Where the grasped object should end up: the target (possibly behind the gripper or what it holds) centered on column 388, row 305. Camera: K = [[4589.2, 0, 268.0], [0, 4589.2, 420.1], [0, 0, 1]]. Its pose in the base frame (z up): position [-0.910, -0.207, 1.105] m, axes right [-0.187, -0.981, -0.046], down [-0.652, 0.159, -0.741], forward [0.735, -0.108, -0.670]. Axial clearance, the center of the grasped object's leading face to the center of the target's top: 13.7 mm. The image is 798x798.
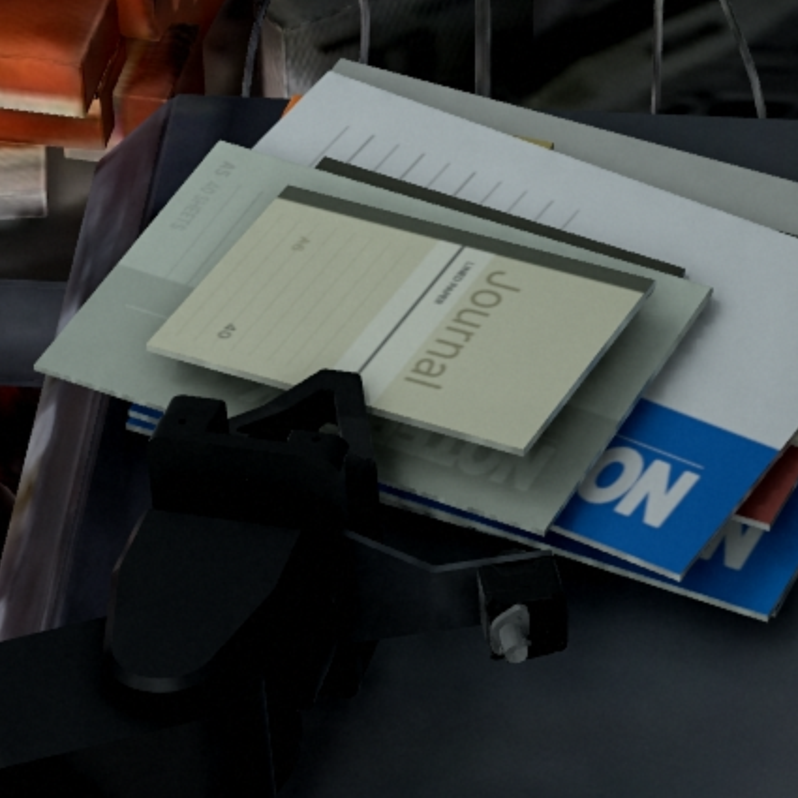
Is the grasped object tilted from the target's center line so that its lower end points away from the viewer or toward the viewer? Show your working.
If it were straight, the grasped object would be seen about 49° from end-on
It's seen about 53° from end-on
Its top leans 53 - 49 = 4° away from the viewer, so its lower end points toward the viewer
Answer: Toward

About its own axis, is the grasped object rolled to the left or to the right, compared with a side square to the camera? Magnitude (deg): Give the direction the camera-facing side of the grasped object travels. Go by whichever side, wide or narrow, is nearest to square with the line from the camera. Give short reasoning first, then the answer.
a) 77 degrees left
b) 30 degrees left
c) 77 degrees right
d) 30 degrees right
Across its lower end, its midline runs from [220, 270] to [591, 370]
Square to the camera, that would run from [192, 335] to [612, 303]
So it's rolled about 30° to the left
Answer: b

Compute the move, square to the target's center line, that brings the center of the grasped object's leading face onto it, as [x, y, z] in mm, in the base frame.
[24.1, 0.1, 0.0]

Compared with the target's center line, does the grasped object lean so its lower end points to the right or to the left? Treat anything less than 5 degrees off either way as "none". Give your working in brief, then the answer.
Lower end at [402, 319]
10 mm back along its center line: [400, 296]
If it were straight, that would be at [401, 297]
The difference has a component of 0.9 px to the left
At about 2.89 px/mm, that's 0.9 / 2.89 = 0.3 mm
Its top leans asin(0.3 / 10) = 2° that way, so its lower end points to the right
Answer: none

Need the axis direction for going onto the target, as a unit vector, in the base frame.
[0.00, 0.00, -1.00]

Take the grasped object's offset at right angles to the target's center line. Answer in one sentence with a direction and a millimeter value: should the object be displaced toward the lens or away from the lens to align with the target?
It should be displaced 23.7 mm away from the lens.

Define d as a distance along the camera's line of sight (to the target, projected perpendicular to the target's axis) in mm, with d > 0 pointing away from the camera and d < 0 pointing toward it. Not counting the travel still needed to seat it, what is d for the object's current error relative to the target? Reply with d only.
-23.7

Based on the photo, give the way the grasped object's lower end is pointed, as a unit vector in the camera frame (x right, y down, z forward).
[0.08, 0.78, 0.62]

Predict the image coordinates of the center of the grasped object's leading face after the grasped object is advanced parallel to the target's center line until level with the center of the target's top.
[403, 349]
